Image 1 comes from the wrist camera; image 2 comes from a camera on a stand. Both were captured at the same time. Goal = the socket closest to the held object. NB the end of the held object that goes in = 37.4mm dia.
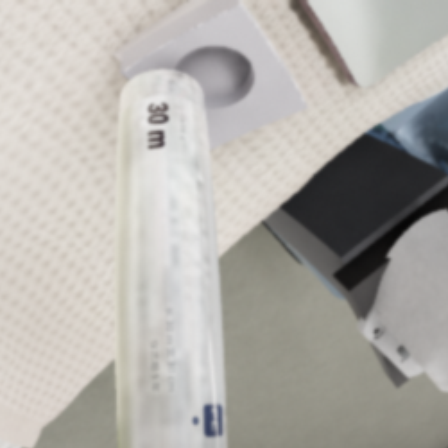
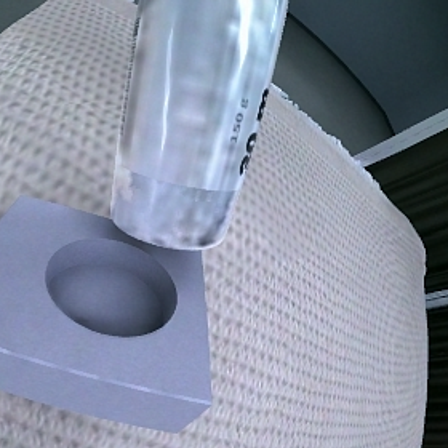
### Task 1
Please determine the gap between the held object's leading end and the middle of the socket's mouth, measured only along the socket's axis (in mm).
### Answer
10.5
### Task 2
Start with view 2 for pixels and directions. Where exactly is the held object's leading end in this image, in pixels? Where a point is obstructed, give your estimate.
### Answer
(167,223)
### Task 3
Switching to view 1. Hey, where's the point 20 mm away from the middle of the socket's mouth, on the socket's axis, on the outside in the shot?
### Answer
(218,100)
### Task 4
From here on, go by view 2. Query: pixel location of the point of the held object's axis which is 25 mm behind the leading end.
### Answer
(184,147)
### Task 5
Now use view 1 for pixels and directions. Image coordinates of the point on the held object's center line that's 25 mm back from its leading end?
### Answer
(162,134)
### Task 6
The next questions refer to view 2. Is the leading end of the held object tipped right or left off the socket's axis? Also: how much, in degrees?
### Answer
10° right
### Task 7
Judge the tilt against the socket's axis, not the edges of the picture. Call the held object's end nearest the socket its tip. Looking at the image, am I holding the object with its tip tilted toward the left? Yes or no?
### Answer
No
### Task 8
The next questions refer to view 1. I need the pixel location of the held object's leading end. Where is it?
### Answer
(161,95)
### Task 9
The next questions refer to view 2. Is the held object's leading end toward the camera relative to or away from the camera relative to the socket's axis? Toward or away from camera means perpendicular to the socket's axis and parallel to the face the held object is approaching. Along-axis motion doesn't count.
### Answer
away
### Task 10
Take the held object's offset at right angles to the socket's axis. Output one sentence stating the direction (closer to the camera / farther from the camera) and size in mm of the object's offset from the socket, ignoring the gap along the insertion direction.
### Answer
The object is 22.9 mm farther from the camera.
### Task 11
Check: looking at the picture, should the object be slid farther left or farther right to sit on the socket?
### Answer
Farther left
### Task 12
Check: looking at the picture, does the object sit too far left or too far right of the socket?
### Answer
Too far right
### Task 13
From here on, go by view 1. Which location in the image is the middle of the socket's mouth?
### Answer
(213,78)
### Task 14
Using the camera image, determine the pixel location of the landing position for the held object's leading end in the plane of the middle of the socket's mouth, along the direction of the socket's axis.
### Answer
(161,84)
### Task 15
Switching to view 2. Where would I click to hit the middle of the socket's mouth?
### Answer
(113,280)
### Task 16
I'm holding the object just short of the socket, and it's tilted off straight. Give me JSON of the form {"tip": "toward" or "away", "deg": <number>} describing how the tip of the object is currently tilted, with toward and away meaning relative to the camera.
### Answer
{"tip": "toward", "deg": 6}
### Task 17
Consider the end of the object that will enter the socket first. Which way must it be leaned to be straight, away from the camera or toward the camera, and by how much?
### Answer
Away from the camera, 6°
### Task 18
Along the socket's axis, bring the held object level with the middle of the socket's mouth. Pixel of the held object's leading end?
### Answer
(156,248)
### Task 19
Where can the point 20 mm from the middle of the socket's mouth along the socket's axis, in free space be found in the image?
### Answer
(133,222)
